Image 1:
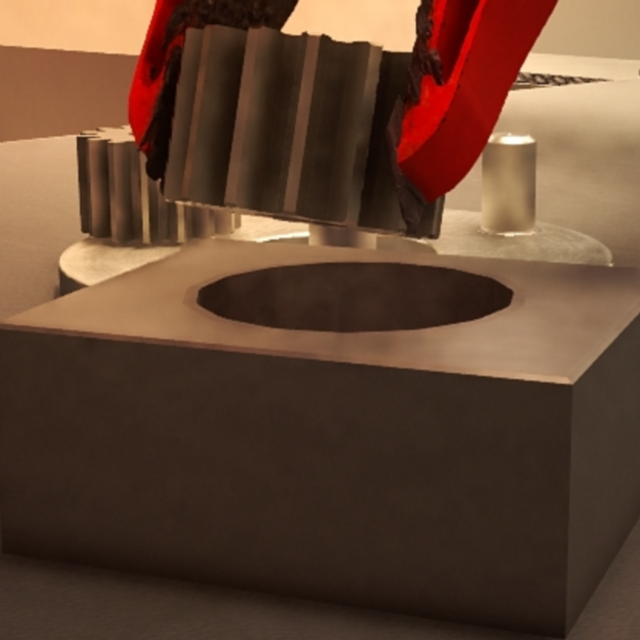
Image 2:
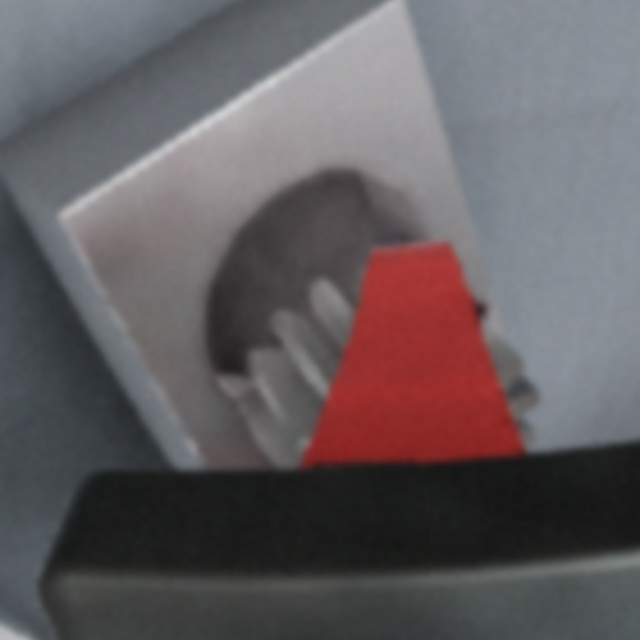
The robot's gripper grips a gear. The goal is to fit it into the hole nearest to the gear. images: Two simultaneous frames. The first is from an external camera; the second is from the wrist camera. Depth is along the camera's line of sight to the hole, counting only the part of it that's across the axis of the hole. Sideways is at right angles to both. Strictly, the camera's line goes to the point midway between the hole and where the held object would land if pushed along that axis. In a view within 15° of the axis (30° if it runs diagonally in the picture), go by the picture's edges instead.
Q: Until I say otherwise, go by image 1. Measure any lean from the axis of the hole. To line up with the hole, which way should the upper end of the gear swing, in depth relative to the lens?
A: Toward the lens
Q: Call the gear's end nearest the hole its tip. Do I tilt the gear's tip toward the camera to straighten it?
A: No.
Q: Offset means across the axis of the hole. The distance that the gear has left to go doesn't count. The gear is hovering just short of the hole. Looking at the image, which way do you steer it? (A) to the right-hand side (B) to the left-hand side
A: A
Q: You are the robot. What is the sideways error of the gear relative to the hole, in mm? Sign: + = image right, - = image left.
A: -8.1 mm
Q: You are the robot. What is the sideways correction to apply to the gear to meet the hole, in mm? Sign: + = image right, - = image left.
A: +8.1 mm
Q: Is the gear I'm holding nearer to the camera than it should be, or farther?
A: It's farther than it should be.
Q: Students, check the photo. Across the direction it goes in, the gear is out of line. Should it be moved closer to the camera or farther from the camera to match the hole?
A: Closer
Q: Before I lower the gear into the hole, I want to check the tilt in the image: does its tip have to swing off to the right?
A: Yes
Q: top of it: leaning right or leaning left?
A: right
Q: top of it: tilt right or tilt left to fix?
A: left
